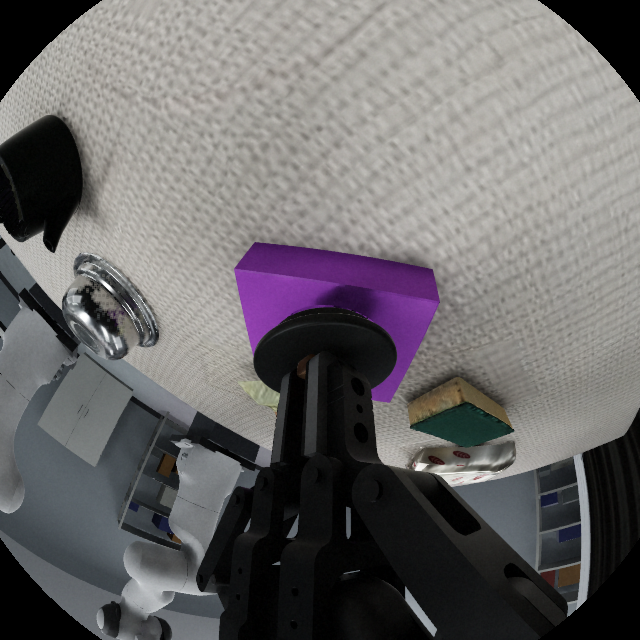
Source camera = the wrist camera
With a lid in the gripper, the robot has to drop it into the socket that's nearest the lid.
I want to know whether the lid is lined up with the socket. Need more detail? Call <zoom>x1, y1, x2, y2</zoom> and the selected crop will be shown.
<zoom>100, 110, 450, 460</zoom>
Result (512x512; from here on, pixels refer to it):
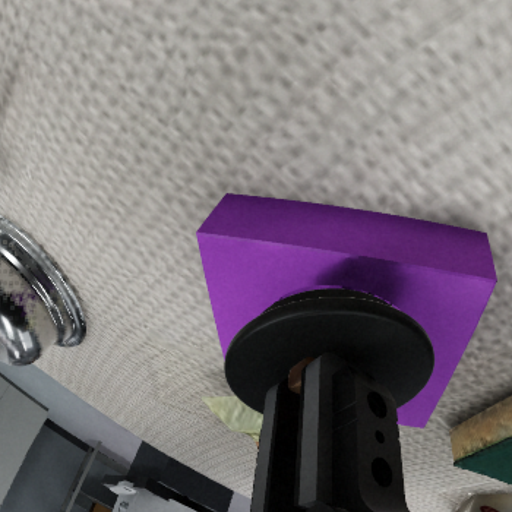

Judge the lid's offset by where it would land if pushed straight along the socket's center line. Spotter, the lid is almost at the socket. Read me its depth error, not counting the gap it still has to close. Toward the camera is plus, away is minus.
+26 mm

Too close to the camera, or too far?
Too close.

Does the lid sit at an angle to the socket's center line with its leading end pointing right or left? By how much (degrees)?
14 degrees left

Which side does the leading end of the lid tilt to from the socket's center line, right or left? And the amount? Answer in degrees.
14 degrees left
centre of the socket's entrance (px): [340, 346]
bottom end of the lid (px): [328, 345]
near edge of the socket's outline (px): [354, 288]
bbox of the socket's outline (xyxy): [263, 285, 421, 391]
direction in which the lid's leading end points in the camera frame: [-0.04, -0.73, 0.68]

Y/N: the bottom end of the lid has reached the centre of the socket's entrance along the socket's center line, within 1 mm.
no
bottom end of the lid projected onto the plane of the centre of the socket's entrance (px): [340, 295]
